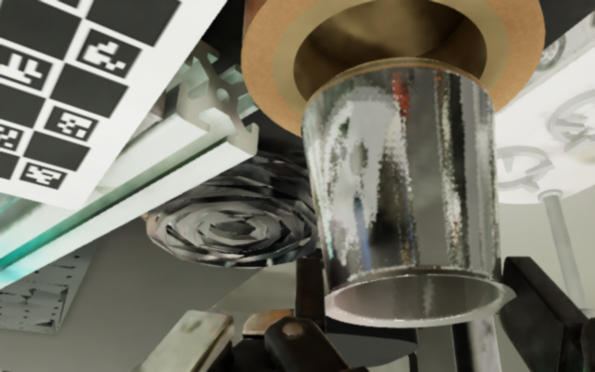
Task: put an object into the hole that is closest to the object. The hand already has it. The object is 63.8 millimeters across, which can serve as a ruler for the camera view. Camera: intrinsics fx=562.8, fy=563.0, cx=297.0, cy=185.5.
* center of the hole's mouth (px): [388, 71]
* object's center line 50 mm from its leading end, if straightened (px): [406, 244]
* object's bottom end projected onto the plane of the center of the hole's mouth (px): [391, 85]
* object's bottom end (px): [393, 110]

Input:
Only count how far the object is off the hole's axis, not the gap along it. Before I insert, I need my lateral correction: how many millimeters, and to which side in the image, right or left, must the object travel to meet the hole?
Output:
1 mm, left

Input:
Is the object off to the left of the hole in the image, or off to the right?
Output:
It's off to the right.
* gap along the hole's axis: 11 mm
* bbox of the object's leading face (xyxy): [309, 54, 481, 153]

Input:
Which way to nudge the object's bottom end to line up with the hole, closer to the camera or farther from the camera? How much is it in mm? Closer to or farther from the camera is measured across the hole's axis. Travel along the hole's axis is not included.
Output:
closer, 7 mm

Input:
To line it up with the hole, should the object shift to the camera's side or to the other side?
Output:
the camera's side
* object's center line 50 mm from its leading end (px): [405, 246]

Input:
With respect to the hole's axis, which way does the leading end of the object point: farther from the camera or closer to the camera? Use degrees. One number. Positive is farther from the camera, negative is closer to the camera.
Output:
-2
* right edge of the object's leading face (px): [481, 100]
